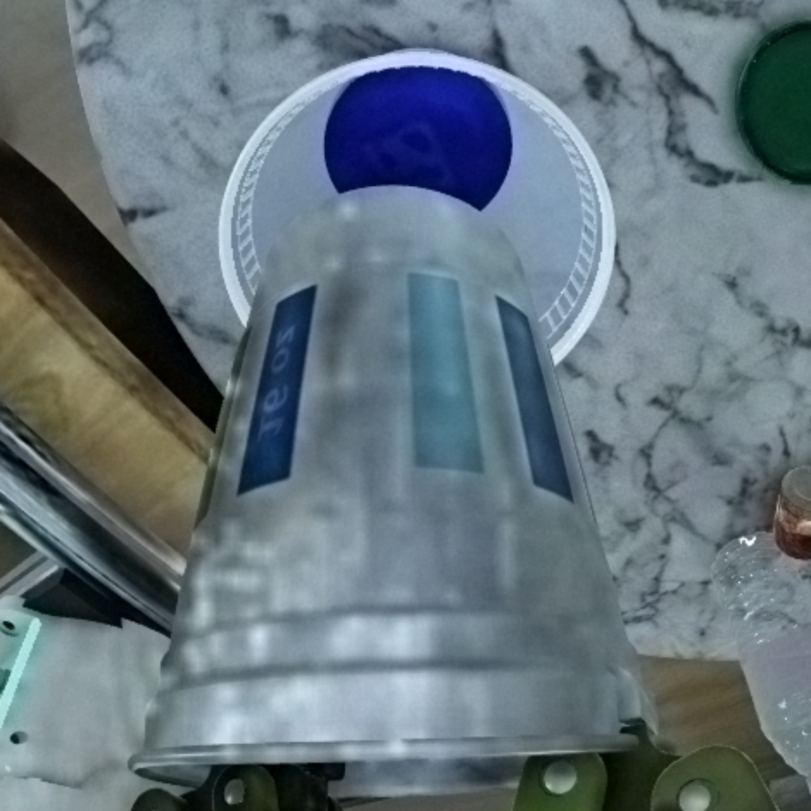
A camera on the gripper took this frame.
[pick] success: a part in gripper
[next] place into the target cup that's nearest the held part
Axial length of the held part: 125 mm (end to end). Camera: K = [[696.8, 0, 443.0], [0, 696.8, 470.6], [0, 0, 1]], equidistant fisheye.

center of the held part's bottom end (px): (393,280)
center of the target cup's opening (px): (416,257)
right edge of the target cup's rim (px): (605,271)
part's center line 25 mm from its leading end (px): (394,351)
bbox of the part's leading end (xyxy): [270, 182, 515, 357]
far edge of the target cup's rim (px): (408,412)
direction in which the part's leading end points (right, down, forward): [-0.05, -0.86, 0.50]
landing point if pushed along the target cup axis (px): (395,256)
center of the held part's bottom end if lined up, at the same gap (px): (416,281)

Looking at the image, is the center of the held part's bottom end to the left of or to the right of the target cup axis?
left

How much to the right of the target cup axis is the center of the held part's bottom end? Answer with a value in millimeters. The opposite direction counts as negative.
-6

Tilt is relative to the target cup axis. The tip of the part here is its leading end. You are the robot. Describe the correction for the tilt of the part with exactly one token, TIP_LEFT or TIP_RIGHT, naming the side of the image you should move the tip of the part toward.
TIP_RIGHT

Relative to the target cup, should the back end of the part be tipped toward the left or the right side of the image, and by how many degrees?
Toward the left side, 2.6 degrees

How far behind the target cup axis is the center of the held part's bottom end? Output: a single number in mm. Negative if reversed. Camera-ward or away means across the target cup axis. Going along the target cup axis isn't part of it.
0

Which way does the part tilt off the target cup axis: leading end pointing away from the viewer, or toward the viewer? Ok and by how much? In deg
18.2° toward

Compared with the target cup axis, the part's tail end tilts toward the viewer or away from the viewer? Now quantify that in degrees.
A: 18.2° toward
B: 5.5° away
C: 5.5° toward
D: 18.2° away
D
